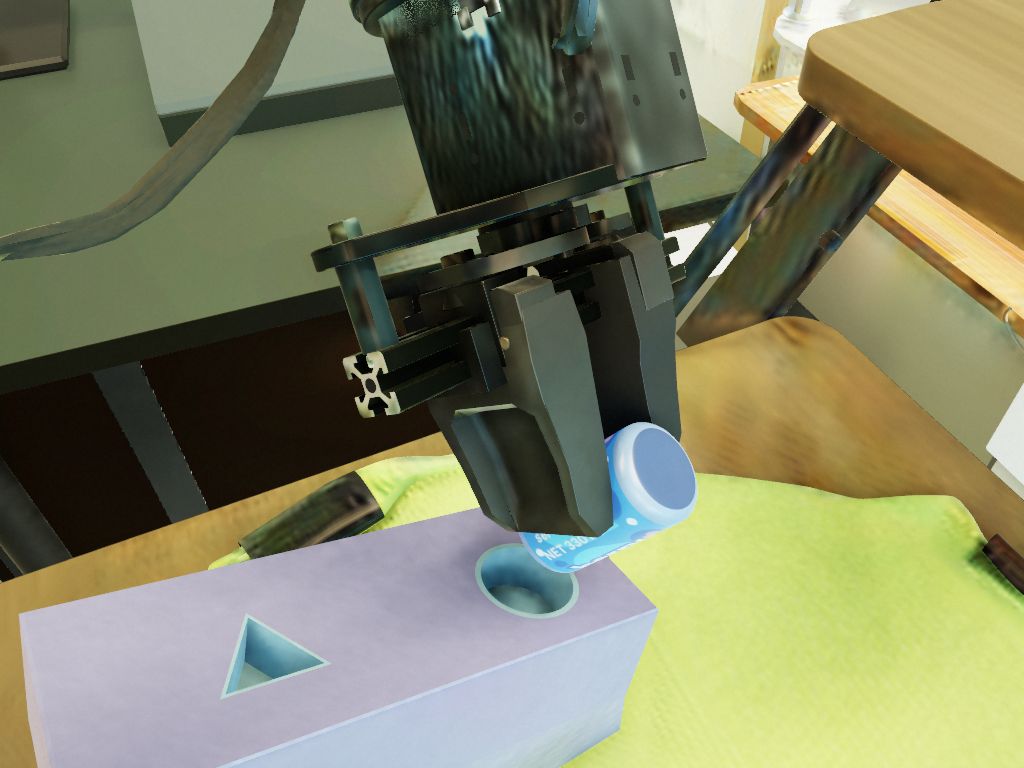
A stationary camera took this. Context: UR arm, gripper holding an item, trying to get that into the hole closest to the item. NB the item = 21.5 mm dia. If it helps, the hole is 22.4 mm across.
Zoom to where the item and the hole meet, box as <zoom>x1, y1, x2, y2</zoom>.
<zoom>380, 270, 790, 680</zoom>
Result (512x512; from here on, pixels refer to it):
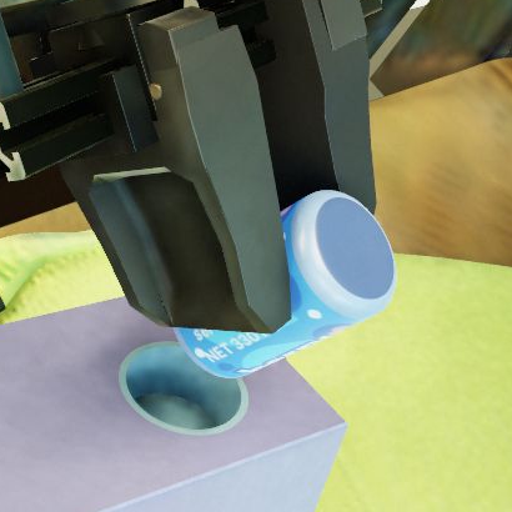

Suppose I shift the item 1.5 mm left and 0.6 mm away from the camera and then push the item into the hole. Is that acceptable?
No. Swing the item's rear end 29° left and 19° away from the camera, pivoting on its leading end. Then make that move, and slide it straight in.
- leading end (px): (210, 324)
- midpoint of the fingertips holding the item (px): (276, 290)
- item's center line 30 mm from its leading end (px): (323, 262)
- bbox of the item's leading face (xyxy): [165, 271, 253, 379]
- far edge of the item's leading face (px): (229, 285)
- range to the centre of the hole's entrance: 20.5 cm
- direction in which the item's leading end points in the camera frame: [-0.58, 0.45, 0.68]
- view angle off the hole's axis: 50°
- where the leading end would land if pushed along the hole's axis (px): (190, 390)
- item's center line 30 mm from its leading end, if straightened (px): (250, 184)
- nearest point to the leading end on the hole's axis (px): (202, 319)
